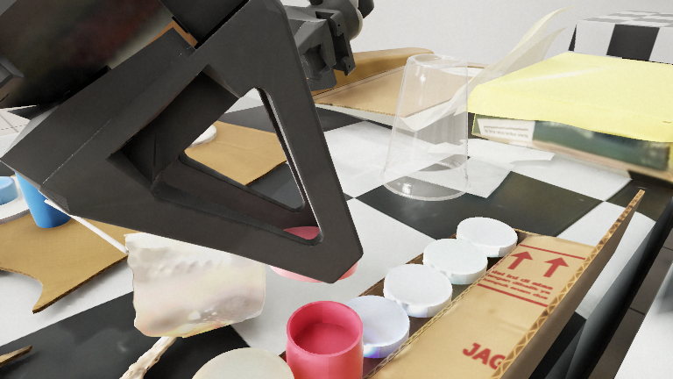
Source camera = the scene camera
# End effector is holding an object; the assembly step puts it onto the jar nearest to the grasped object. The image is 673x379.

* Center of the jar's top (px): (324, 326)
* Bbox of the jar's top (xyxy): [286, 300, 362, 356]
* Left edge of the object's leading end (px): (269, 261)
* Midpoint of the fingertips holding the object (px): (337, 251)
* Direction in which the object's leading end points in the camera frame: [-0.07, 0.98, 0.21]
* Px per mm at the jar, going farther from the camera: 2.3
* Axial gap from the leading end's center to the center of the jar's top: 13.1 mm
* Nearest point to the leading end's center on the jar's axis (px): (324, 295)
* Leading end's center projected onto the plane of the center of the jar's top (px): (313, 293)
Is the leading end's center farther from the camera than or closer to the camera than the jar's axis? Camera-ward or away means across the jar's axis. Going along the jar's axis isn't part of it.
Farther
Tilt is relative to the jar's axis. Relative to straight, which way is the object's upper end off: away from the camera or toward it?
Its upper end is off away from the camera.
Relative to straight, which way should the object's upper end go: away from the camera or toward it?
Its upper end should go toward the camera.
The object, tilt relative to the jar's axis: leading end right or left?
Left
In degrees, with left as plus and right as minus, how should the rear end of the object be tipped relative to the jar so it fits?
+4°
